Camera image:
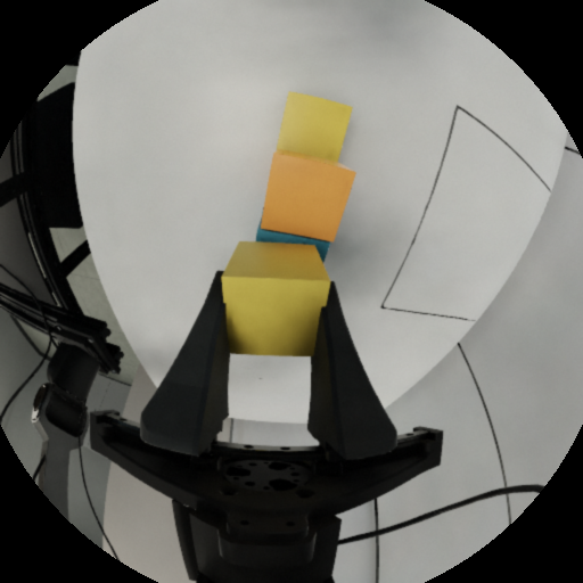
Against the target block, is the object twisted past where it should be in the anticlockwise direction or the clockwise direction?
anticlockwise
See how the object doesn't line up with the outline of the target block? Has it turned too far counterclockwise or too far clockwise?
counterclockwise
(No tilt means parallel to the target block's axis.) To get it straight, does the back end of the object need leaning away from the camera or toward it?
Away from the camera
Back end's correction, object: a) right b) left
b
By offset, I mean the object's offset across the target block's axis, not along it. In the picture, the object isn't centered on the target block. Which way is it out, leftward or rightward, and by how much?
Leftward, 6 mm
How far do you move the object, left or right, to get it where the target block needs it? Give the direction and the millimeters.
6 mm right
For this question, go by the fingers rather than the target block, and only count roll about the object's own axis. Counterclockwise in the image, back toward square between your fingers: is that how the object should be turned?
No
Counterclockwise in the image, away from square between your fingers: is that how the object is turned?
Yes
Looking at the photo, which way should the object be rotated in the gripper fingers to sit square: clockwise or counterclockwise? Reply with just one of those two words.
clockwise
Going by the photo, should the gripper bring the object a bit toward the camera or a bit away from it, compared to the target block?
A bit toward the camera, 2 mm.
